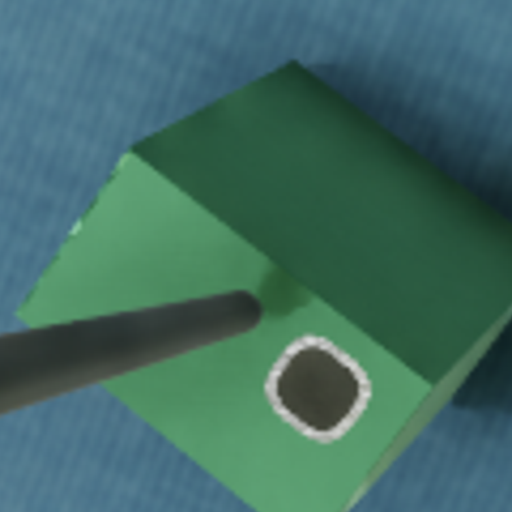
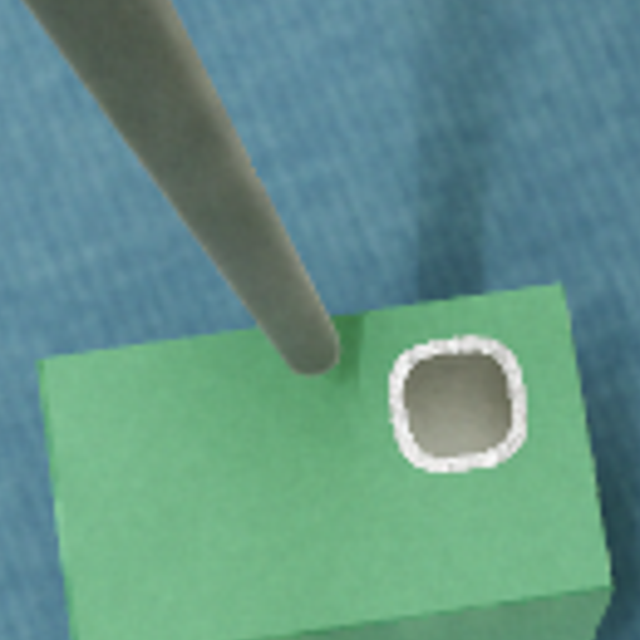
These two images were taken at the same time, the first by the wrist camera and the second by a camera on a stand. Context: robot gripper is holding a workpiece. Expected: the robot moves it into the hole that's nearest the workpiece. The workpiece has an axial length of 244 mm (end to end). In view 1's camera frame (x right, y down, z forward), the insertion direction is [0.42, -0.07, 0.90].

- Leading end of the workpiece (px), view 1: [245, 310]
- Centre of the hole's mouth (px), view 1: [317, 388]
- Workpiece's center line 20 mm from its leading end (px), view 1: [156, 333]
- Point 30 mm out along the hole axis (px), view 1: [209, 488]
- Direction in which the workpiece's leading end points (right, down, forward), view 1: [0.47, 0.06, 0.88]
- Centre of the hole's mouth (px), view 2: [458, 404]
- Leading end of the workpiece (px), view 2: [313, 351]
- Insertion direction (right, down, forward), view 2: [-0.02, 0.21, 0.98]
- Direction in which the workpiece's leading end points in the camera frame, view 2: [0.11, 0.26, 0.96]
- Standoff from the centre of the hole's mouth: 0.005 m
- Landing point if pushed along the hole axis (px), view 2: [316, 369]
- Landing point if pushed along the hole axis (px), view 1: [262, 297]
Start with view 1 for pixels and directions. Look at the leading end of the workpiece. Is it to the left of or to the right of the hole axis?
Left
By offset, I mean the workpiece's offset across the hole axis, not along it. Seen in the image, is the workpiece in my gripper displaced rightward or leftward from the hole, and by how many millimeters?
Leftward, 5 mm
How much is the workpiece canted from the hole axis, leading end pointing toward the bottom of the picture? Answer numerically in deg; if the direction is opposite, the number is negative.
7
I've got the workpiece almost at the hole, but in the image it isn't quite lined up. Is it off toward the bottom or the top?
top
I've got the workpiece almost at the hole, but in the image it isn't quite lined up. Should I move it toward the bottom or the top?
bottom
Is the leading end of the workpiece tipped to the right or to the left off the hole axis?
Right
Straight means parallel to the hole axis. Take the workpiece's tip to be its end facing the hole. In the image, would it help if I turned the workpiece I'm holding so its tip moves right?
No
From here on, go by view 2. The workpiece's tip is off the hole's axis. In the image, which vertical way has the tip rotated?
Down
